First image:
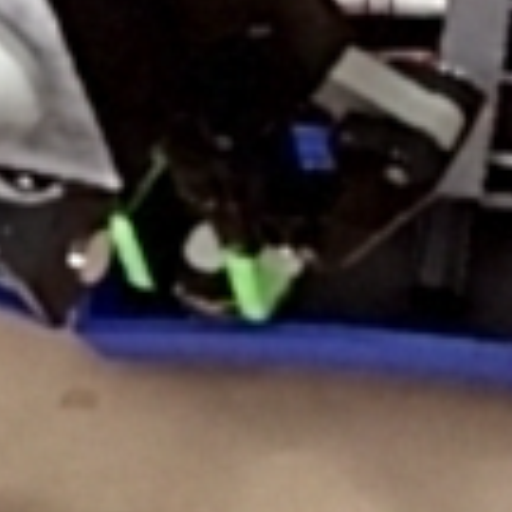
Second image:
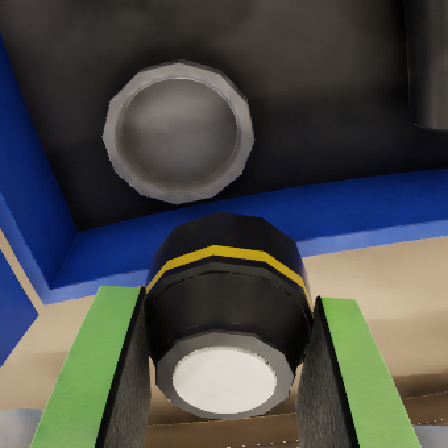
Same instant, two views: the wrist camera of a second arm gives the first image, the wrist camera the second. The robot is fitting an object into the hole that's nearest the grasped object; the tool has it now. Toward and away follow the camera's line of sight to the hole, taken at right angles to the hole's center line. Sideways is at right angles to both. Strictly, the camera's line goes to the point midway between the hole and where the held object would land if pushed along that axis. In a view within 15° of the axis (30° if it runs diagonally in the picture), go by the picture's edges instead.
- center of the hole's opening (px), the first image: (233, 276)
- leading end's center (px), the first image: (232, 275)
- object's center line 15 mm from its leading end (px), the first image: (221, 257)
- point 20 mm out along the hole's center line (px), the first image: (221, 255)
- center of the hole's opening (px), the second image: (177, 137)
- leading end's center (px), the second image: (228, 278)
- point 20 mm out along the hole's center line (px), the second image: (166, 167)
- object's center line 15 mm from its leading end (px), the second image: (226, 335)
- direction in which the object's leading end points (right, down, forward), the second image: [-0.04, -0.67, 0.74]
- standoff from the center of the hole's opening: 42.8 mm
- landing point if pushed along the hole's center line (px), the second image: (229, 181)
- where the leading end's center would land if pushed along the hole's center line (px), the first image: (258, 318)

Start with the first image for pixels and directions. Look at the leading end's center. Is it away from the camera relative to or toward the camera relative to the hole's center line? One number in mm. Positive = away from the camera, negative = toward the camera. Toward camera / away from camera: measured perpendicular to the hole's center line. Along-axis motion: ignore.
-18.4

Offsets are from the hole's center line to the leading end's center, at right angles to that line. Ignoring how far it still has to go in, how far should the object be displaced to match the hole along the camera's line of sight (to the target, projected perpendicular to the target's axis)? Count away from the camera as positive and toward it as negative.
+18.4 mm

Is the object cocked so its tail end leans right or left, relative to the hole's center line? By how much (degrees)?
1° left
